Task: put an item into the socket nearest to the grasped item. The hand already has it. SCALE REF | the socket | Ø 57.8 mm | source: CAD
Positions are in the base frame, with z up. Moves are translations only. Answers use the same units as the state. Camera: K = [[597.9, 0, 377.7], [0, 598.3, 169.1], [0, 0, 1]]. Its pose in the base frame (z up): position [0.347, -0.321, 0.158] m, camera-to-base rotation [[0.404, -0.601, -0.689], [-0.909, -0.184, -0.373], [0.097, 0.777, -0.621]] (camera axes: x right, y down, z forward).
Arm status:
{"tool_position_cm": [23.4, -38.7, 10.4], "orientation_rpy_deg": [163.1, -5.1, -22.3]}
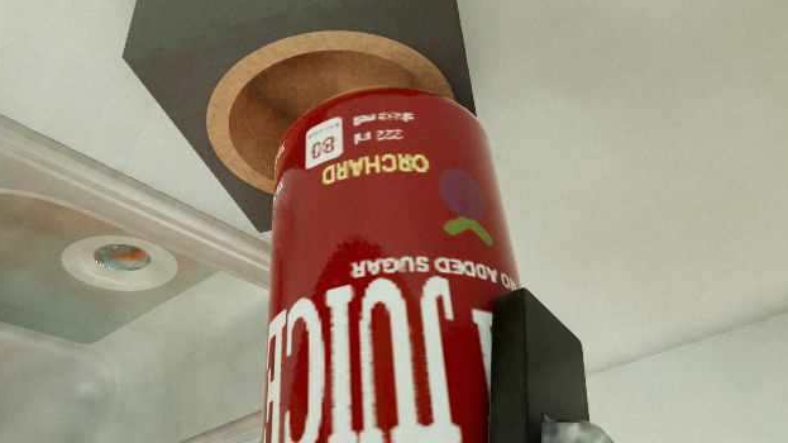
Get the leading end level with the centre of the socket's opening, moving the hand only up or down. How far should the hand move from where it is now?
[0.0, 0.0, -0.8]
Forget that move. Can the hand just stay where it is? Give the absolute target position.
[23.4, -38.7, 10.4]
